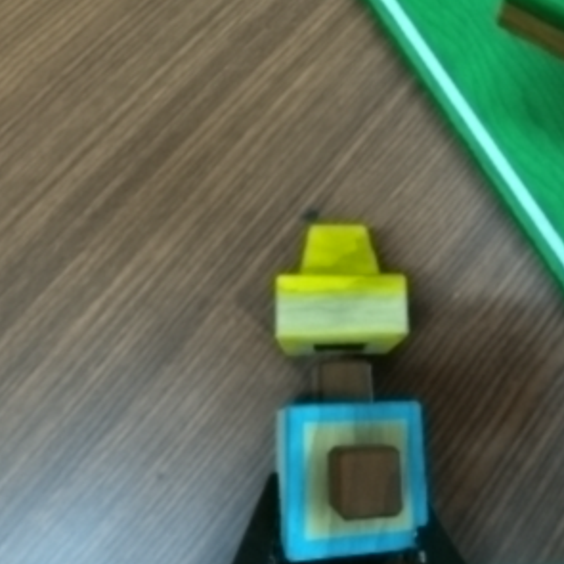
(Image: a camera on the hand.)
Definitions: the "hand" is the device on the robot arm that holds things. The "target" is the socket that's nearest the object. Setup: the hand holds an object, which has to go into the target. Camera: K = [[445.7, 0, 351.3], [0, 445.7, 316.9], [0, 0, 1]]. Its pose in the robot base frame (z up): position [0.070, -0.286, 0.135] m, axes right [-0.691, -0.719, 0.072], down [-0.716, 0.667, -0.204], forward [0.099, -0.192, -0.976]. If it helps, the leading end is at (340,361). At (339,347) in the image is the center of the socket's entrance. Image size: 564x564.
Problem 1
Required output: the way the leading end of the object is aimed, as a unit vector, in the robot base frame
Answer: [0.74, -0.67, -0.01]

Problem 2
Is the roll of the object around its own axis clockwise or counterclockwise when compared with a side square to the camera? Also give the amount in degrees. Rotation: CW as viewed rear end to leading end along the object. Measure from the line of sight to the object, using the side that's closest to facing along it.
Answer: Clockwise, 12°

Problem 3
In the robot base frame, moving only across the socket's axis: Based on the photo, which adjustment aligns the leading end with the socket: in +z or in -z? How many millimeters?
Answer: Unclear from this view: probably between 10.0 mm -z and 5.0 mm +z. I'd look again from closer, or from another side.

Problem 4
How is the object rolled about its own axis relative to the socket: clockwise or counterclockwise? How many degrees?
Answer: Clockwise, 9°

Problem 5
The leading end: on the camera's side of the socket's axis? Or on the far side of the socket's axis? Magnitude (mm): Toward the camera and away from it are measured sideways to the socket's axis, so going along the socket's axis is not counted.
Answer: Hard to tell from this view: probably between 9.0 mm to the camera's side and 7.0 mm to the far side. I'd look again from closer, or from another side.

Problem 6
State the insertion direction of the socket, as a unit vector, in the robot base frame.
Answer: [0.74, -0.67, 0.00]

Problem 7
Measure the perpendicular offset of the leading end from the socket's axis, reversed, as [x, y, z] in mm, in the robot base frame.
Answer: [0.0, 0.0, -0.8]
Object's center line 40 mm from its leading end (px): (345,524)
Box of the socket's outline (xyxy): [313, 342, 369, 351]
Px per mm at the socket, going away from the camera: 0.5
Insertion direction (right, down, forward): [-0.03, -0.98, 0.20]
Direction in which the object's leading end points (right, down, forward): [-0.03, -0.98, 0.21]
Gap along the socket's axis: 4.0 mm
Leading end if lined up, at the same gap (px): (340,362)
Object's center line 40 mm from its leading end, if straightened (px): (344,524)
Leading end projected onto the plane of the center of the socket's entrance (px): (340,346)
